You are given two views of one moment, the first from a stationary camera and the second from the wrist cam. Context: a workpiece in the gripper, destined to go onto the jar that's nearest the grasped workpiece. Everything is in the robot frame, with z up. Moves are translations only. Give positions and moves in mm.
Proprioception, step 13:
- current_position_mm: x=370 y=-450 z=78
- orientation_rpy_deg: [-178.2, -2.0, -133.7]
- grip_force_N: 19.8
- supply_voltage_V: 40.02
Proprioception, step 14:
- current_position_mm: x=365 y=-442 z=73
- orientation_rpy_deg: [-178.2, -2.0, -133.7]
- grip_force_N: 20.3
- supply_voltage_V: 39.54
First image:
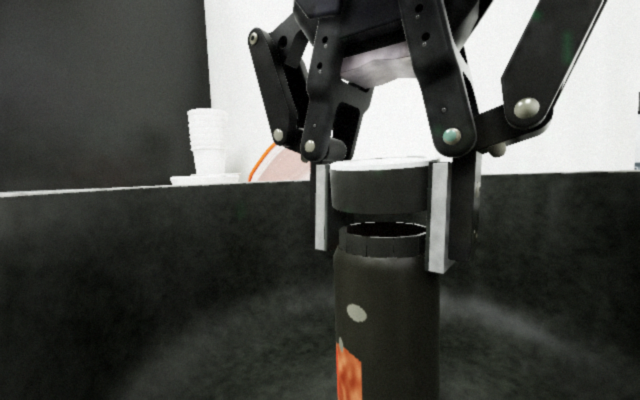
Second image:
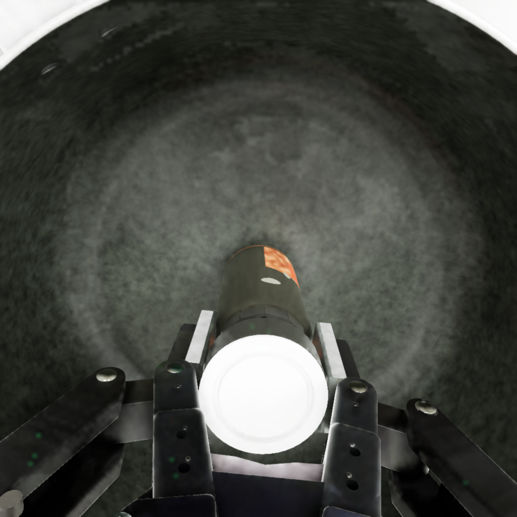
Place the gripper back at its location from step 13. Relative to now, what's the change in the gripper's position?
x=5 y=-8 z=5
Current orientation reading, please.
[-178.2, -2.0, -133.7]
